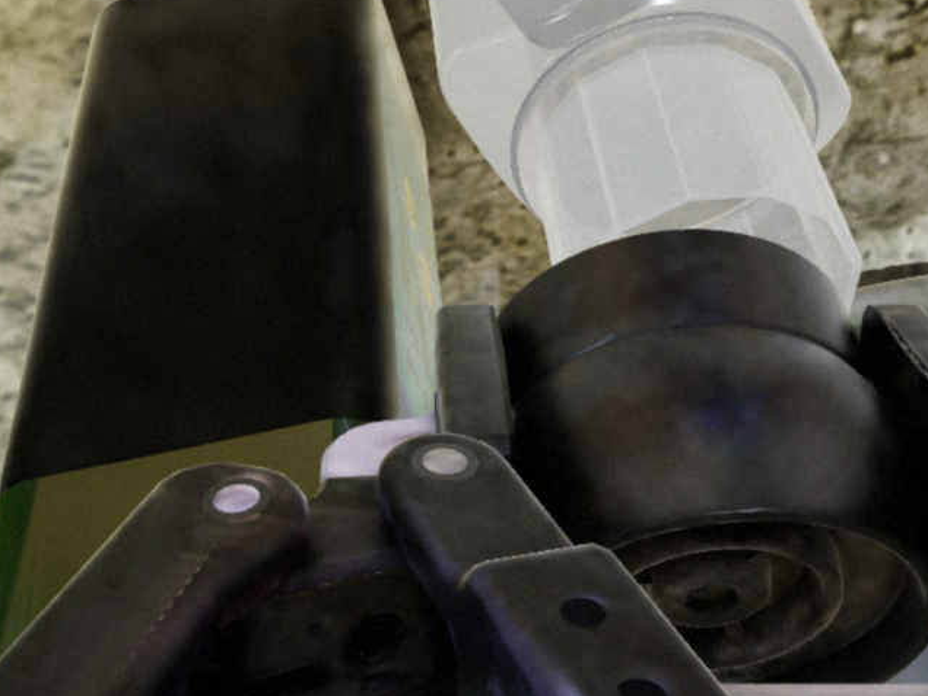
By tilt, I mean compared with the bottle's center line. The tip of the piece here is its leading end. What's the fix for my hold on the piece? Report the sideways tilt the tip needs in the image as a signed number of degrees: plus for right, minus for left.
-2°

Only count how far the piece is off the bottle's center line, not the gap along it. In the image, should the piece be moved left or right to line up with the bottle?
Right

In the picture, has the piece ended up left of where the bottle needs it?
Yes

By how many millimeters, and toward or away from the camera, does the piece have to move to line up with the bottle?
6.2 mm away from the camera.

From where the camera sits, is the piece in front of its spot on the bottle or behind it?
in front
